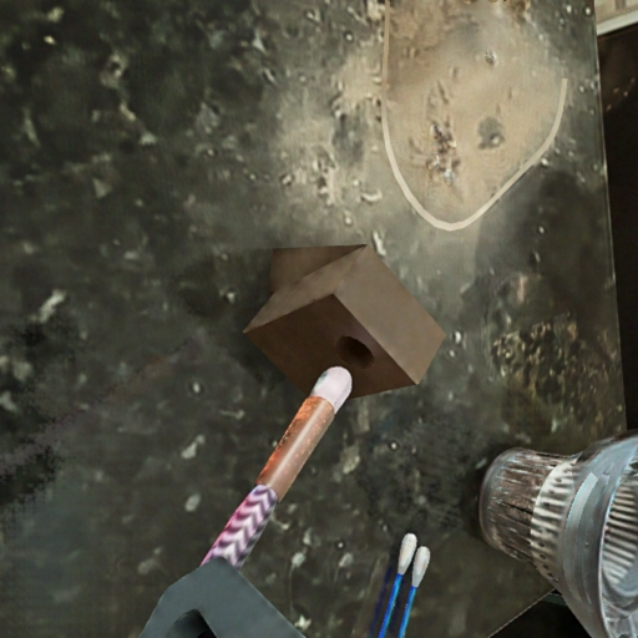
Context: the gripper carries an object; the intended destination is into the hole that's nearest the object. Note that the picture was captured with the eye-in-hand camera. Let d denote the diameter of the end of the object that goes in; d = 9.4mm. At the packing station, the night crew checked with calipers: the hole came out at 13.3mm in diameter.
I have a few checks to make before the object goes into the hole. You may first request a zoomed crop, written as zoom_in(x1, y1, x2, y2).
zoom_in(230, 280, 430, 480)
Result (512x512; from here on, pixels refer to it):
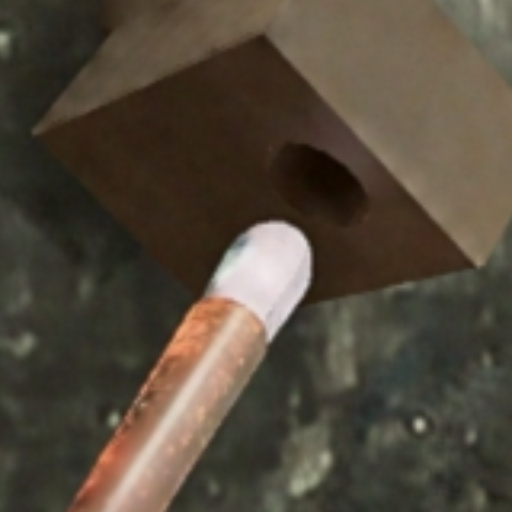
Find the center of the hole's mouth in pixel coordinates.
[316, 185]
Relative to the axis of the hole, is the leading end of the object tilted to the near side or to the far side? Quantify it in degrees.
Far side, 11 degrees
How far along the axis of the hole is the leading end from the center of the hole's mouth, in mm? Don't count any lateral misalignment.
5 mm
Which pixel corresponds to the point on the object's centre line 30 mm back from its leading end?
[171, 422]
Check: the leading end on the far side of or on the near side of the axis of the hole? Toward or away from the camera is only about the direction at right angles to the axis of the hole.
Far side
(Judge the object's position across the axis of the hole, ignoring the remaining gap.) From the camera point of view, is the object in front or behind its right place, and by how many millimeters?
Behind, 4 mm
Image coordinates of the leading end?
[289, 234]
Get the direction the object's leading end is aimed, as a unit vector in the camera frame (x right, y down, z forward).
[0.42, -0.58, 0.70]
